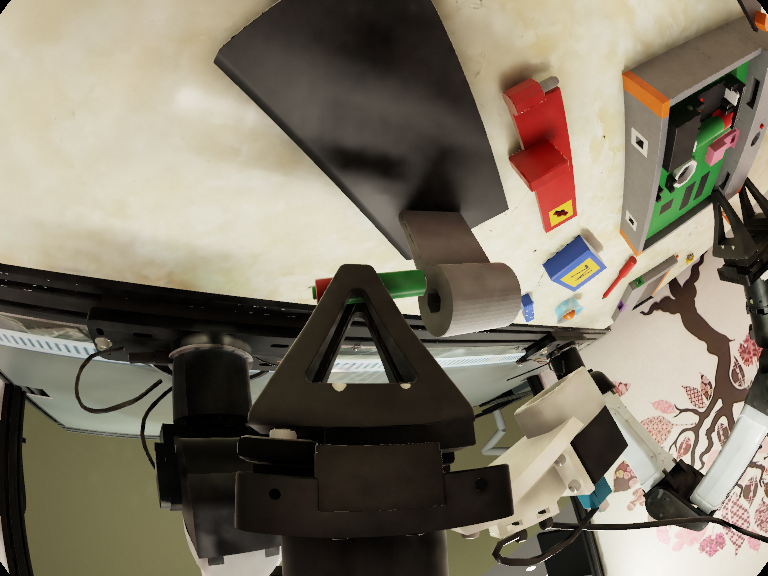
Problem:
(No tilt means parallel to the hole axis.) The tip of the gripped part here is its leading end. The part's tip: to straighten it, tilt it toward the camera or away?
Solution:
Away, by 6.2°.

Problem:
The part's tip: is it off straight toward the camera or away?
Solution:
Toward, by 6.2°.

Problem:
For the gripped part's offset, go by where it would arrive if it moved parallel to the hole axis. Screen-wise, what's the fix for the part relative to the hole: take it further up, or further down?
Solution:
Take it further down on the screen.

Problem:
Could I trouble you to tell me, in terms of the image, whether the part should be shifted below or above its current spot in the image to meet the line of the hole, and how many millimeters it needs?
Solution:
Below, 9.6 mm

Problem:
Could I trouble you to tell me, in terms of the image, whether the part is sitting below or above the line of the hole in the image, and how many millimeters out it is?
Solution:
Above, 9.6 mm
